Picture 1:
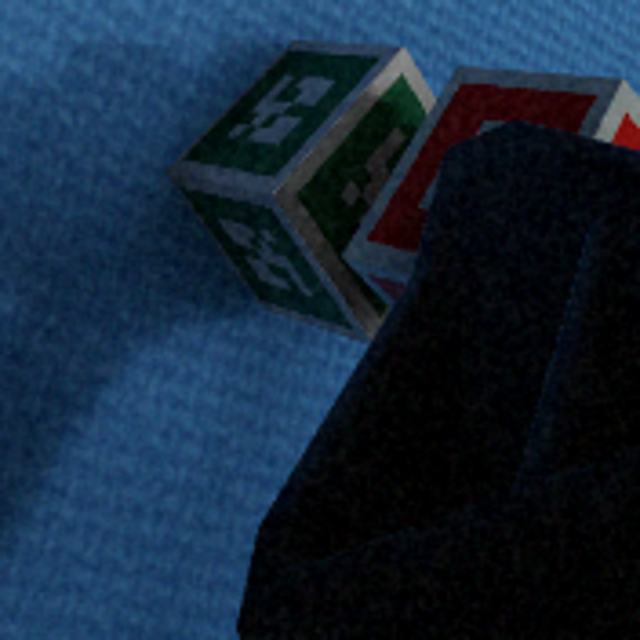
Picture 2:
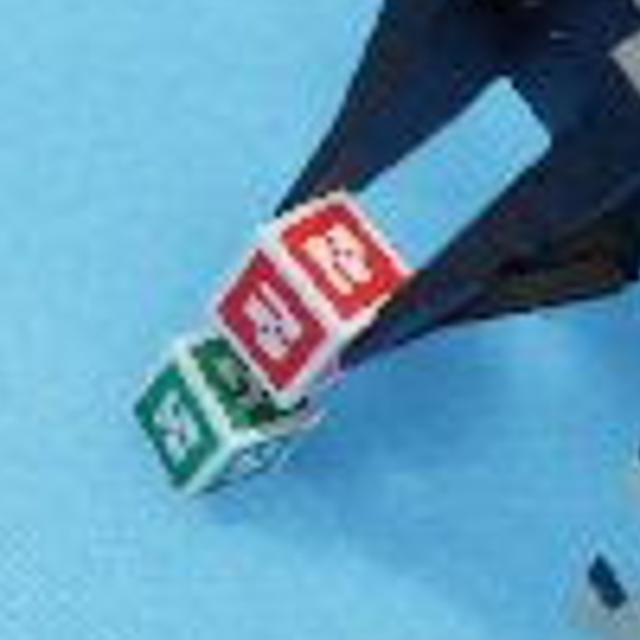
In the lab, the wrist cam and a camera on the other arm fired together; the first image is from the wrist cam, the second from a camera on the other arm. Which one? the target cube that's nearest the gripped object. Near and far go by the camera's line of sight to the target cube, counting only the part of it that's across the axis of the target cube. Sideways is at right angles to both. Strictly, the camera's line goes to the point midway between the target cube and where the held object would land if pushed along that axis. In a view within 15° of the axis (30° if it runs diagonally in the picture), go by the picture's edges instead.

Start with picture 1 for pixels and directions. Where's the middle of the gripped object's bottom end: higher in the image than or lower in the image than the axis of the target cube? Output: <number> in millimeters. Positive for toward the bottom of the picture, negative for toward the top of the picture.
2

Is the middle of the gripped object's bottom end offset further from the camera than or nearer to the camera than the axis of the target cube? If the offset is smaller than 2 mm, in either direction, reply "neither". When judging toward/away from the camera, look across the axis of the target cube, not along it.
neither

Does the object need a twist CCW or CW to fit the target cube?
It needs a 9° twist CW.

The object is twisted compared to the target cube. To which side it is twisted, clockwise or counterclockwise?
Counterclockwise
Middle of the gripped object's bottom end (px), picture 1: (461, 222)
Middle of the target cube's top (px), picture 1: (391, 192)
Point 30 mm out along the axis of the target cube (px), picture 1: (525, 218)
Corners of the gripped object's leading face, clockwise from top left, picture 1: (457, 64), (563, 193), (466, 385), (339, 256)
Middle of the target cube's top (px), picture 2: (249, 377)
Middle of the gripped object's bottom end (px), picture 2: (283, 334)
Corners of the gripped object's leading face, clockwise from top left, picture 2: (202, 308), (283, 262), (361, 360), (282, 411)
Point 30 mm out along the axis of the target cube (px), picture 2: (301, 312)
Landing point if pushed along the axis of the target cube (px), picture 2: (253, 372)
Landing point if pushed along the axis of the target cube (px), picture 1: (386, 206)
